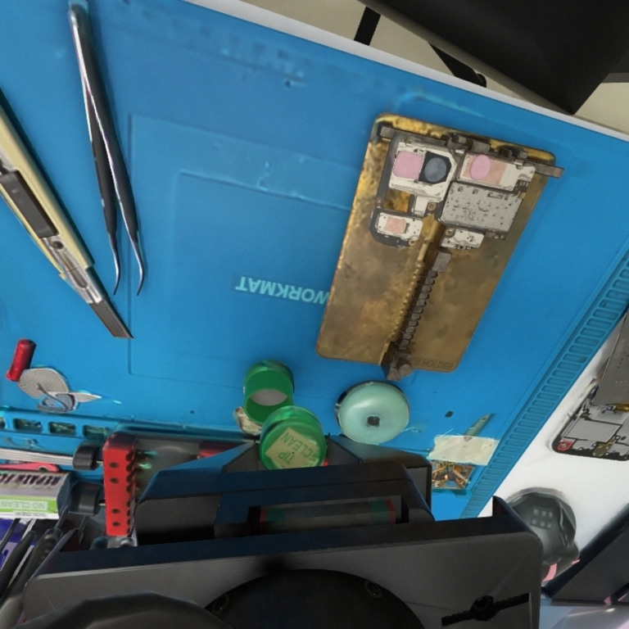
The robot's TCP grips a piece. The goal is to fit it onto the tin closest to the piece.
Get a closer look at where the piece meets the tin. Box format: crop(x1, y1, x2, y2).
crop(170, 320, 350, 500)
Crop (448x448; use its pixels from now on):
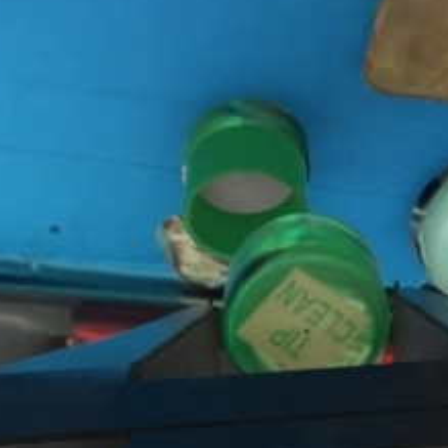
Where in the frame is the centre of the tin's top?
(245, 215)
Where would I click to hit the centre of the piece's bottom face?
(304, 288)
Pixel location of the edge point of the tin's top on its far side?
(247, 261)
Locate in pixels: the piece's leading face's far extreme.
(304, 361)
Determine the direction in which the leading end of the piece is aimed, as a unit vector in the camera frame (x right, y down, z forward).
[-0.08, -0.13, 0.99]
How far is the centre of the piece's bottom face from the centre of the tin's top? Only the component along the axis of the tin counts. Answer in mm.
21 mm
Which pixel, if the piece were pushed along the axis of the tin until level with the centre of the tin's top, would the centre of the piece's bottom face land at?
(300, 211)
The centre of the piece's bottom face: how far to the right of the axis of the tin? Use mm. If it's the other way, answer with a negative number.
11
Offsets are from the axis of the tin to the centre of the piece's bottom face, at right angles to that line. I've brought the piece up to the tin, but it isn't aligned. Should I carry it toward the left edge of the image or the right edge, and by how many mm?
The left edge, 11 mm
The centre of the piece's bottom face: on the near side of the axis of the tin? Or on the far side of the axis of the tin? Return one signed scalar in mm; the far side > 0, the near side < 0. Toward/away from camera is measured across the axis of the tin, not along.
-1
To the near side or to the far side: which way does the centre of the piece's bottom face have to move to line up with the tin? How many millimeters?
Far side, 1 mm
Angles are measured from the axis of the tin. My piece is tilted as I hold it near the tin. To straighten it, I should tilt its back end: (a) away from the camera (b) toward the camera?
a
